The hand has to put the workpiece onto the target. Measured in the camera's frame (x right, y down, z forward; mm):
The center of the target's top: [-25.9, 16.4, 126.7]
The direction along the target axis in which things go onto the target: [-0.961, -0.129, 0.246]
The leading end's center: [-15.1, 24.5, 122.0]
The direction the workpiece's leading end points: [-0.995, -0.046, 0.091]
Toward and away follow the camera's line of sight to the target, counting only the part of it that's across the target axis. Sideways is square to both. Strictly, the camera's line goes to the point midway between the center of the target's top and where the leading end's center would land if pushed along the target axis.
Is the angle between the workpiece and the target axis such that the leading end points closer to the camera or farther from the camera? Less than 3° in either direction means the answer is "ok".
closer

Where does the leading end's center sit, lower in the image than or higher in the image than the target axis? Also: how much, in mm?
6.7 mm lower

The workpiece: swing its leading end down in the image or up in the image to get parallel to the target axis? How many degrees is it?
7° up
